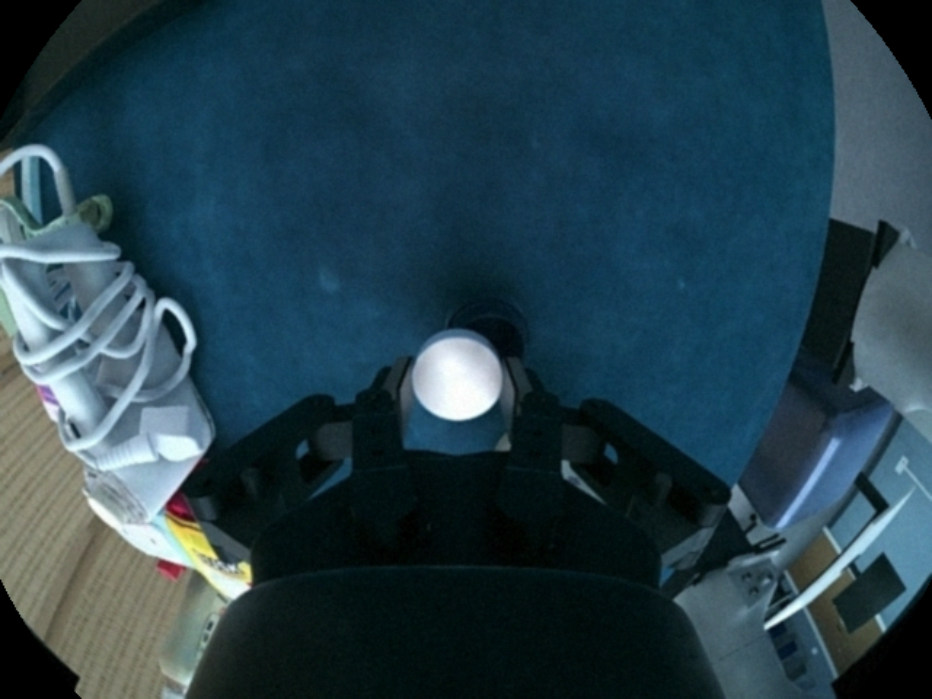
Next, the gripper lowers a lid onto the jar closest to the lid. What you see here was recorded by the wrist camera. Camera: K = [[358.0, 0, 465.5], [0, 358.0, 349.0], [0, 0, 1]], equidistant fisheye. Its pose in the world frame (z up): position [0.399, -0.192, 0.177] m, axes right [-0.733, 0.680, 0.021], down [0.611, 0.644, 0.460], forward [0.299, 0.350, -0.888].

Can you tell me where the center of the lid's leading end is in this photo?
[457, 370]

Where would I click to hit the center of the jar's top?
[489, 349]

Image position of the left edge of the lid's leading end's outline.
[415, 373]

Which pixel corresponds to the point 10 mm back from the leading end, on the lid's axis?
[457, 379]

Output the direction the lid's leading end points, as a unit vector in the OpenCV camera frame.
[-0.01, -0.33, 0.94]

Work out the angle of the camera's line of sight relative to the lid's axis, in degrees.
22°

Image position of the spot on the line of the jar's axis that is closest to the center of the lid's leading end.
[489, 353]

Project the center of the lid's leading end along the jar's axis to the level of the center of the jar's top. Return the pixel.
[457, 366]

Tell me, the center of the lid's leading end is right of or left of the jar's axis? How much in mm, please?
left, 15.2 mm

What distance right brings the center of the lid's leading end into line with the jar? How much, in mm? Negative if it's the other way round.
15.2

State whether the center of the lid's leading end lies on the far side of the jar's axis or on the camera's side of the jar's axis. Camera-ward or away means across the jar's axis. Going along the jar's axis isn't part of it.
far side

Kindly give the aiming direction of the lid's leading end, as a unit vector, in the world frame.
[0.09, 0.11, -0.99]

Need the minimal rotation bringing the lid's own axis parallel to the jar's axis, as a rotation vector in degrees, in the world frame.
[-6, 5, 0]

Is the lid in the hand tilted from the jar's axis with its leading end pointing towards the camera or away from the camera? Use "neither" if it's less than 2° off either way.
away

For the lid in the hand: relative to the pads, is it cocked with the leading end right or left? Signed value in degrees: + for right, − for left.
0

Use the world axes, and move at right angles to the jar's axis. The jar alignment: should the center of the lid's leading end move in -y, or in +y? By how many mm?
+y, 3.5 mm

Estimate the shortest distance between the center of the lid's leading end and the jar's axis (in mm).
17.0 mm
